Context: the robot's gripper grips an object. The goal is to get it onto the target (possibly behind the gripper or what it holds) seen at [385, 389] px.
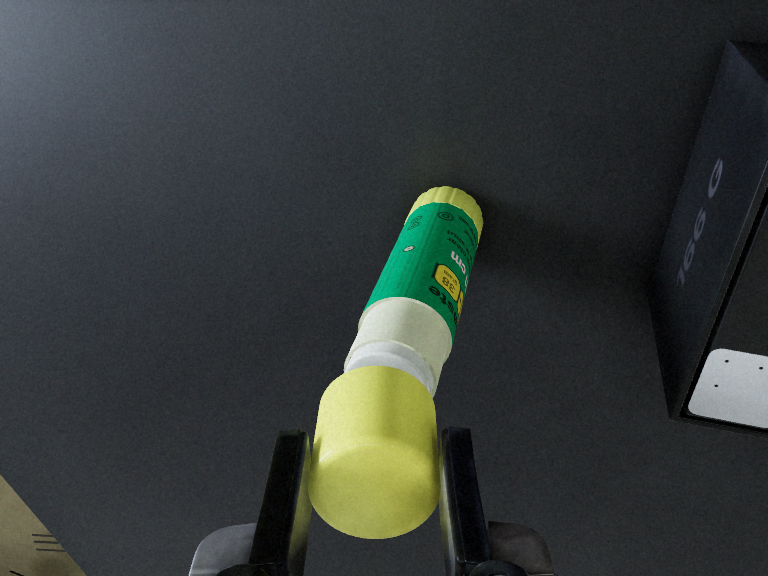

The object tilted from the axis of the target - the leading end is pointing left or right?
left
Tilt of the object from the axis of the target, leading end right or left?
left
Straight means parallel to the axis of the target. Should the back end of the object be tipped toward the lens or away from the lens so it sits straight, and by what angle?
Away from the lens, 7.9°
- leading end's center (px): [377, 413]
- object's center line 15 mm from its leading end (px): [375, 451]
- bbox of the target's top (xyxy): [342, 352, 430, 423]
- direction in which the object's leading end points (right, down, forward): [0.02, -0.46, 0.89]
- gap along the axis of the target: 9.9 mm
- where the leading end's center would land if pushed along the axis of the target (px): [385, 389]
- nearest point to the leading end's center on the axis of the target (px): [376, 413]
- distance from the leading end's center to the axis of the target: 0.1 mm
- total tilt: 13.3°
